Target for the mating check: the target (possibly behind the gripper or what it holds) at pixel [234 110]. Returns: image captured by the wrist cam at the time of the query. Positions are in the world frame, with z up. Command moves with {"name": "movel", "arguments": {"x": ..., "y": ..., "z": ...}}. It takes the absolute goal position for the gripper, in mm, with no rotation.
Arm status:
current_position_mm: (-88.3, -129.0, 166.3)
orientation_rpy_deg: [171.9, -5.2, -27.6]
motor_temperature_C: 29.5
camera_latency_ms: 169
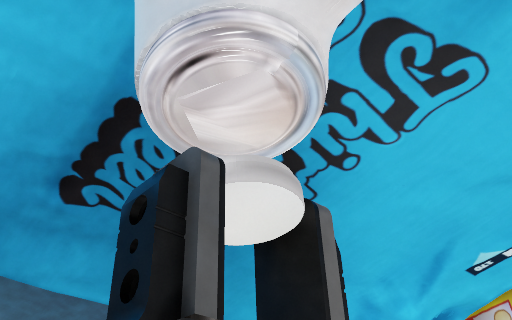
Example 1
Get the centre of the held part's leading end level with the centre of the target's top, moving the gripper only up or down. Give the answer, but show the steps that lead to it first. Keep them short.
Now at (-88.3, -129.0, 166.3)
Move by (0.0, 0.0, -32.4)
x: -88.3 + 0.0 = -88.3
y: -129.0 + 0.0 = -129.0
z: 166.3 - 32.4 = 133.9
=> {"name": "movel", "arguments": {"x": -88.3, "y": -129.0, "z": 133.9}}
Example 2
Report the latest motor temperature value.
29.5 C
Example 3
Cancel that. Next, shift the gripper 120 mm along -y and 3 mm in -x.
{"name": "movel", "arguments": {"x": -91.3, "y": -249.0, "z": 166.3}}
